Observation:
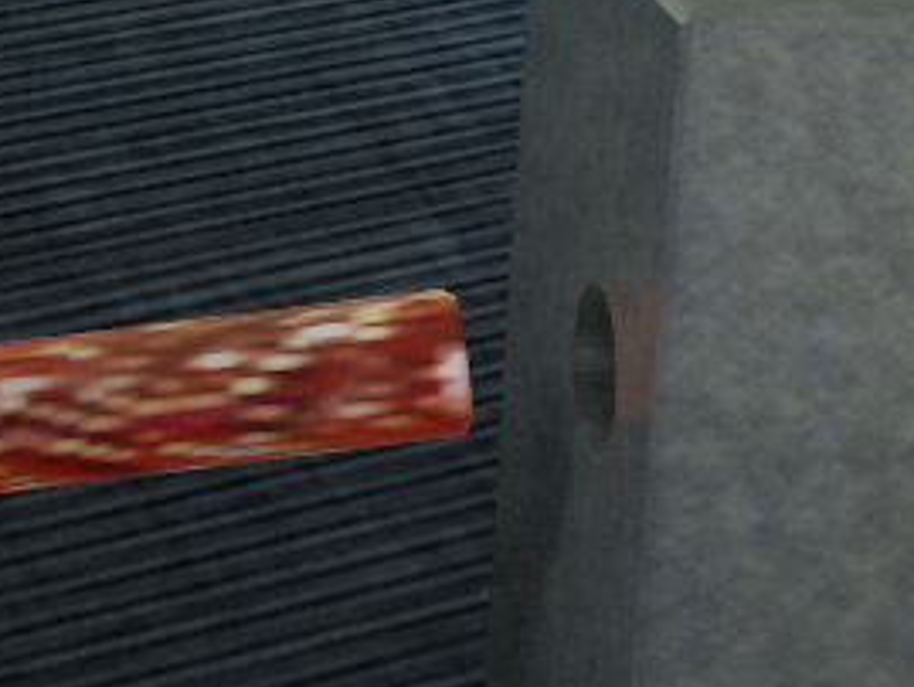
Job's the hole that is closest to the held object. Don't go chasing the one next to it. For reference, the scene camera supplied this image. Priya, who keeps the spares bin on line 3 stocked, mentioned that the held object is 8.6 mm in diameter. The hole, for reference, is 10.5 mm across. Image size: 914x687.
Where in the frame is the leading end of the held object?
[459, 361]
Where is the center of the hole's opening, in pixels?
[594, 371]
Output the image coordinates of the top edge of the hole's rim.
[592, 280]
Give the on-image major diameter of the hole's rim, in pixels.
182 px
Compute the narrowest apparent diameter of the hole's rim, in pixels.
43 px
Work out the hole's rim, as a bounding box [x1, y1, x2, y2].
[573, 281, 616, 462]
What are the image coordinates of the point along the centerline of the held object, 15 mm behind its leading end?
[204, 393]
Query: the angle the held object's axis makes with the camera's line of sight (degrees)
84 degrees
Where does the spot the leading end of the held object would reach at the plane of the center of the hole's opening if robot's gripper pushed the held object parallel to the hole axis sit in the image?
[576, 359]
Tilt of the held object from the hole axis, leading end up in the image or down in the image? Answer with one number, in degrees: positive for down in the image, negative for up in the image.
-6
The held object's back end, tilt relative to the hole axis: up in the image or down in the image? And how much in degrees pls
down, 6 degrees
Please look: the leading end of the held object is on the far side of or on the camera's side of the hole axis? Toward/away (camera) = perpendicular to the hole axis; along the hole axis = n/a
far side
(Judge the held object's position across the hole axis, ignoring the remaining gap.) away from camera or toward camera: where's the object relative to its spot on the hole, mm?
away from camera, 4 mm
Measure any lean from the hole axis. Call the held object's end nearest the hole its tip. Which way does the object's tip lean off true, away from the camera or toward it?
Toward
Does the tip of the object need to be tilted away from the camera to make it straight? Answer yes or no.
yes
